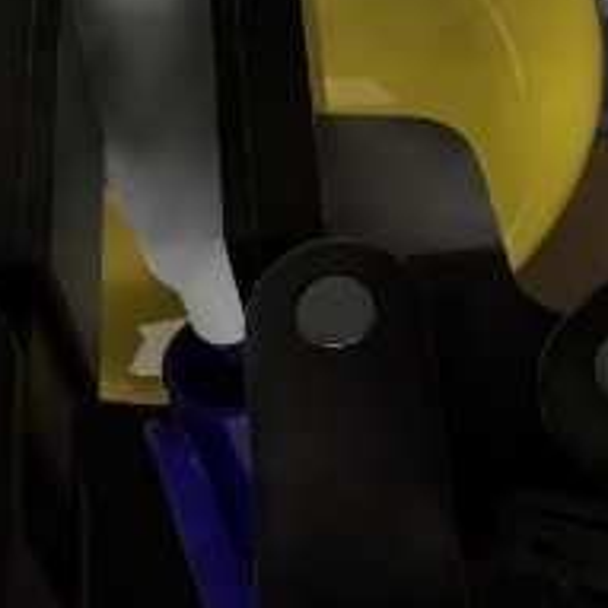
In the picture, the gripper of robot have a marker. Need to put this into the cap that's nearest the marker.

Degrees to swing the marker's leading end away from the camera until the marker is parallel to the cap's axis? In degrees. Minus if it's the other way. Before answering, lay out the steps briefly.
If it were straight, the marker would be seen about 42° from end-on
It's seen about 35° from end-on
Its tail end leans 42 - 35 = 7° towards the camera, so its leading end points away from the camera
Answer: -7
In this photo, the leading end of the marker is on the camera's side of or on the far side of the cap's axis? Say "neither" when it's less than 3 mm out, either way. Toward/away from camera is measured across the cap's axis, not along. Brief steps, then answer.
Leading end at (237, 356), cap at (233, 356)
Gap along the axis ≈ 7.6 mm
Pushed straight in, it lands at (249, 406)
Its miss has a component of 52.2 px towards the camera
Scale that way ≈ 7.47 px/mm
Offset = 52.2 / 7.47 = 7.0 mm
Answer: camera's side
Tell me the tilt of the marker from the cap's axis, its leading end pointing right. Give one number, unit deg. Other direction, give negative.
0
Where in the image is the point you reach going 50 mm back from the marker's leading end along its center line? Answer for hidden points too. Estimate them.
(154, 13)
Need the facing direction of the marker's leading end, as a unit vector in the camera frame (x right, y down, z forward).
[0.10, 0.76, 0.64]
